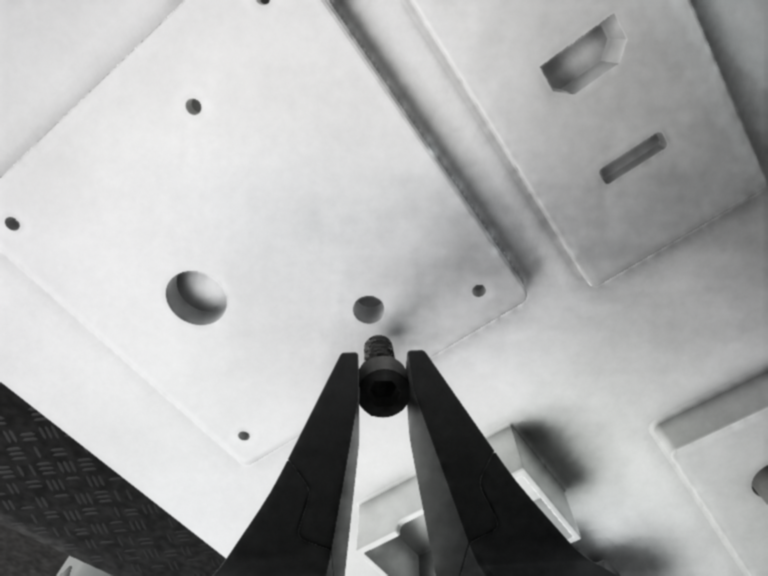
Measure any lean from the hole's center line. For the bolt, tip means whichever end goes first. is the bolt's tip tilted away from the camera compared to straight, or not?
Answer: yes
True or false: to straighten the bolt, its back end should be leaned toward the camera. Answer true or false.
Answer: false
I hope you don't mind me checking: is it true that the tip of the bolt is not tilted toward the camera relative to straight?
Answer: Yes
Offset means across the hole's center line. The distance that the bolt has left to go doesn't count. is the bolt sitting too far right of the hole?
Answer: yes
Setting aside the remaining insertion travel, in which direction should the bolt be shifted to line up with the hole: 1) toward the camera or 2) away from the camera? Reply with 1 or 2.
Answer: 1
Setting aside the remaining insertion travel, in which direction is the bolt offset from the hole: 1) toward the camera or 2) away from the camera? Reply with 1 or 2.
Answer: 2
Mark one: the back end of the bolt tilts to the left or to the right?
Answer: right
